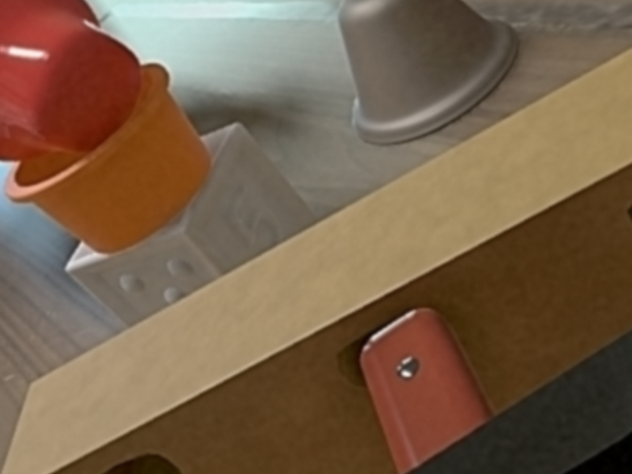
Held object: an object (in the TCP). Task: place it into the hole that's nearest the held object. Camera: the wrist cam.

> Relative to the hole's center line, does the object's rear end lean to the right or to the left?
right
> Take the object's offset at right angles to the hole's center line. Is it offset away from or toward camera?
Toward
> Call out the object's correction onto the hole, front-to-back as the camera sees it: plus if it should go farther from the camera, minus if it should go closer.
+7.2 mm
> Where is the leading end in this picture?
(401, 334)
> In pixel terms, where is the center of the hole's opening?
(383, 353)
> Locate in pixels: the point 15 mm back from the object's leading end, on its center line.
(426, 391)
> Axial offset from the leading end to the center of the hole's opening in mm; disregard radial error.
3.7 mm
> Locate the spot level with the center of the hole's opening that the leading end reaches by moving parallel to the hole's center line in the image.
(399, 320)
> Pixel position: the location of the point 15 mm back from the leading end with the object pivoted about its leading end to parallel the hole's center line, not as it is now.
(413, 394)
